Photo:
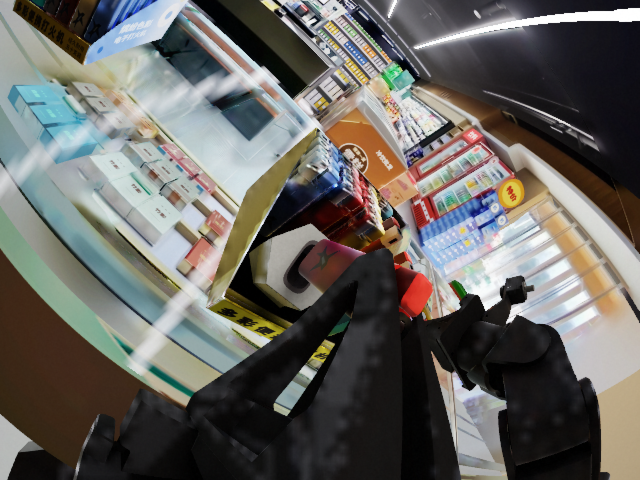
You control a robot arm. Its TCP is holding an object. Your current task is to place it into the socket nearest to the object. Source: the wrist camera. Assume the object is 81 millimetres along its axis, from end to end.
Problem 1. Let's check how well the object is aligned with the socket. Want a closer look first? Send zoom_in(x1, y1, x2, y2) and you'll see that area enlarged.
zoom_in(260, 210, 370, 320)
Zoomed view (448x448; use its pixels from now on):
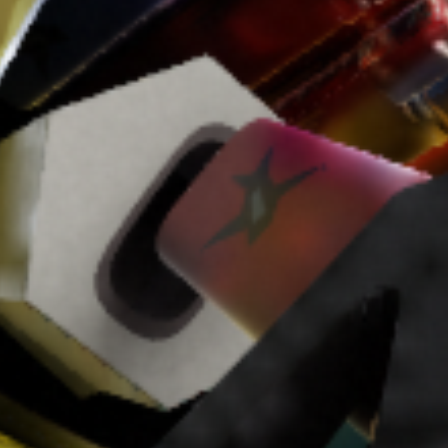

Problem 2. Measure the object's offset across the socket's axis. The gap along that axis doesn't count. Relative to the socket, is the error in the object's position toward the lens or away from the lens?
Away from the lens

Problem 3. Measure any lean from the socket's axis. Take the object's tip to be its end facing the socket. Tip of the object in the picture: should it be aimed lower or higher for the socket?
lower

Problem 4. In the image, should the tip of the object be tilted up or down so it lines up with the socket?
down

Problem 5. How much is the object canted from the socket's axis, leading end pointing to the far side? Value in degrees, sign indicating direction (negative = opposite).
+5

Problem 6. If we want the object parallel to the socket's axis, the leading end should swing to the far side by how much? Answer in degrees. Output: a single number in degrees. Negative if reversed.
-5

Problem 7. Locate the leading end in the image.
(223, 194)

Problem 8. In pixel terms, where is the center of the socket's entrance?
(187, 230)

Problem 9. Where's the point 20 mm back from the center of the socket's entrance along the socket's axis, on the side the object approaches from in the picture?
(247, 222)

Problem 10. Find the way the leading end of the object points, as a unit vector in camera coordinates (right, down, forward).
[-0.35, -0.14, 0.93]

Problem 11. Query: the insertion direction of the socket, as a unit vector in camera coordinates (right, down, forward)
[-0.40, 0.13, 0.91]

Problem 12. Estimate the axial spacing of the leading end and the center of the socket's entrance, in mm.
5.9

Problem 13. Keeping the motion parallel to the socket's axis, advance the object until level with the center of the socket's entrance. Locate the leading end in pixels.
(206, 198)

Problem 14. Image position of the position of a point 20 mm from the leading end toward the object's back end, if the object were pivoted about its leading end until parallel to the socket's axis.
(289, 182)

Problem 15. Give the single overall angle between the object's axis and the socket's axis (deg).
16
